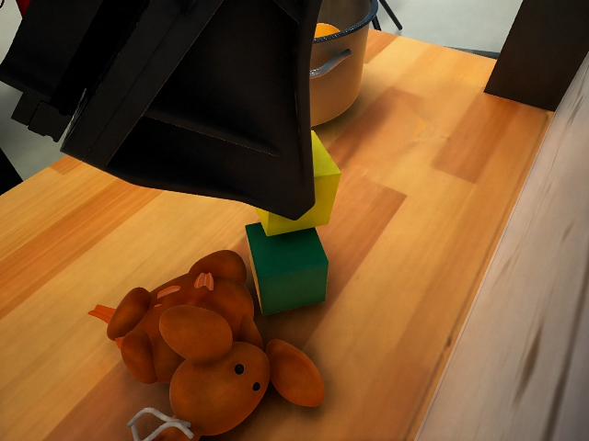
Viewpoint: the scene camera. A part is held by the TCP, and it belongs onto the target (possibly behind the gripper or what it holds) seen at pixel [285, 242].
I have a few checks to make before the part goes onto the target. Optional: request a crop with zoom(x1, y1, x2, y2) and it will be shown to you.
zoom(180, 130, 370, 320)
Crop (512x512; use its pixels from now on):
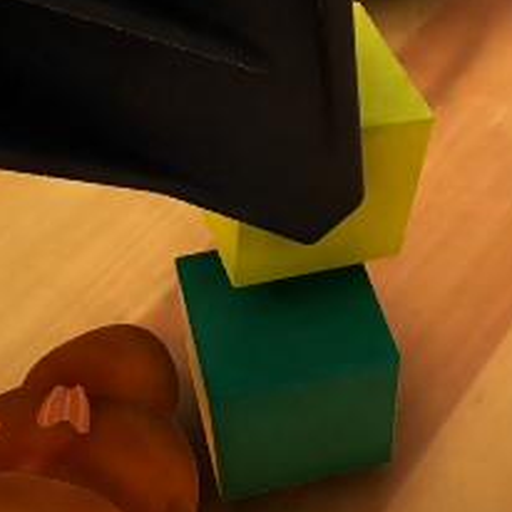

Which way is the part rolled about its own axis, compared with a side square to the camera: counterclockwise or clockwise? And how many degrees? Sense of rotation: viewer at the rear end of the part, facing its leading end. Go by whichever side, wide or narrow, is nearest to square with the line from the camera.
25.4 deg counterclockwise

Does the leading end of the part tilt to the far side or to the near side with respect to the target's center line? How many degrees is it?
0.7 deg to the near side

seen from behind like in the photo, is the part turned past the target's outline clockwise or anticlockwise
anticlockwise

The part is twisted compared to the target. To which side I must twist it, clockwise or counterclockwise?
Clockwise

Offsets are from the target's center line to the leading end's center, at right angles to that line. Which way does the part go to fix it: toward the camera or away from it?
Toward the camera, 18.0 mm.

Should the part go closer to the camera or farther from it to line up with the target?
Closer

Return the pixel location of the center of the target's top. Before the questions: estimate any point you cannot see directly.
(283, 305)

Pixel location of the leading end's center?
(287, 208)

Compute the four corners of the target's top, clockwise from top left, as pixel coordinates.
(172, 255), (348, 221), (403, 359), (207, 401)

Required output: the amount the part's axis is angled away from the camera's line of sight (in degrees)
45.7

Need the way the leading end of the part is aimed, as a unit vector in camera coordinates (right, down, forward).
[-0.11, 0.68, 0.72]

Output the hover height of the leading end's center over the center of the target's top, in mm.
3.1

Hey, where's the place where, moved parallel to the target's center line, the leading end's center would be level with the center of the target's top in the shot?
(288, 221)
